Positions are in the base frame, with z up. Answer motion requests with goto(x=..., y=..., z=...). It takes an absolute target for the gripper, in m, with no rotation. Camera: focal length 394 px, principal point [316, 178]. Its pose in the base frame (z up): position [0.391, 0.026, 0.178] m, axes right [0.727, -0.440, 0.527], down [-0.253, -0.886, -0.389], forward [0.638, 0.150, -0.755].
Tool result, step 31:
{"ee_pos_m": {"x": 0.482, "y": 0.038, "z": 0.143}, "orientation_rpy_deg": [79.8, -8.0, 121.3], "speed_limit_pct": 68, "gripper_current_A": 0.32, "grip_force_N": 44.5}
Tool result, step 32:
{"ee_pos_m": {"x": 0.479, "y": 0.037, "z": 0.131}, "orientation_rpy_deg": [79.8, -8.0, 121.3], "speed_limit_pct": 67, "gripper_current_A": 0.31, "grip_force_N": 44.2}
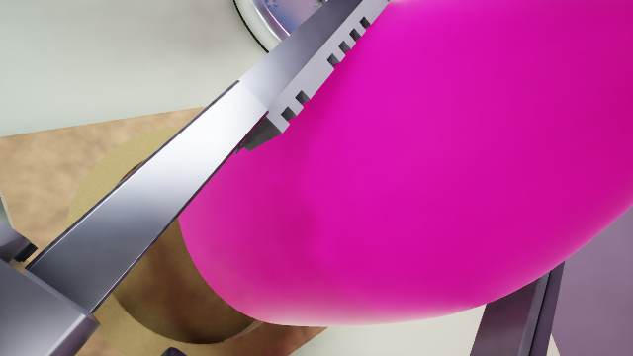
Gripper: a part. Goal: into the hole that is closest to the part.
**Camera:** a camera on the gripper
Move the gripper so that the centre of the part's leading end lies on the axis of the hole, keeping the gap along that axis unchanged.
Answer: goto(x=0.464, y=0.042, z=0.131)

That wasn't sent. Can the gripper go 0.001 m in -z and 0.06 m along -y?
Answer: goto(x=0.479, y=-0.023, z=0.130)

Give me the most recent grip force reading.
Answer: 44.2 N
